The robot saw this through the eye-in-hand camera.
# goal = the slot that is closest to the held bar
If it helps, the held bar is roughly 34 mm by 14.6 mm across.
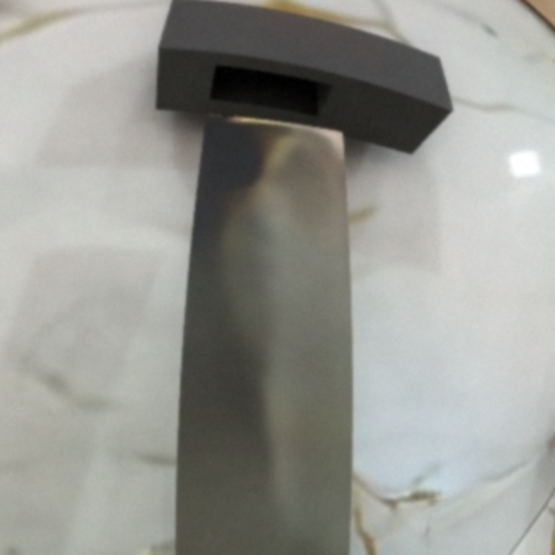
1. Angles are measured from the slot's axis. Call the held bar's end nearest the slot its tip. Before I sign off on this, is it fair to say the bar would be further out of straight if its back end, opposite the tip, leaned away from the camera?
No

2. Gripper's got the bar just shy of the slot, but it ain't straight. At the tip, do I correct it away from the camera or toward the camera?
Toward

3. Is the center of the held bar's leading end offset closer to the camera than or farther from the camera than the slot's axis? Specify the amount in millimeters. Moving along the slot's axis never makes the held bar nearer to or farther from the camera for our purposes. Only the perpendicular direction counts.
closer, 8 mm

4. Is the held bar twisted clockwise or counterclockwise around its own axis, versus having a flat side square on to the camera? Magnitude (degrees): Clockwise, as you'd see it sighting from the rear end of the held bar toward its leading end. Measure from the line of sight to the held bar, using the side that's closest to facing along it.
clockwise, 8 deg

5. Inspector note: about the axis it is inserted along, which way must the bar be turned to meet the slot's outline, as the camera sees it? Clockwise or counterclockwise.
clockwise
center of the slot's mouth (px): [270, 90]
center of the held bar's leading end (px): [271, 139]
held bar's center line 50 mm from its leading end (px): [265, 310]
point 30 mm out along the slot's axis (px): [267, 161]
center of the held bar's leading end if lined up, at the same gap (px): [267, 156]
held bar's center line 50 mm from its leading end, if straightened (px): [265, 313]
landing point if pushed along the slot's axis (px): [273, 73]
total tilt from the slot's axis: 2 deg
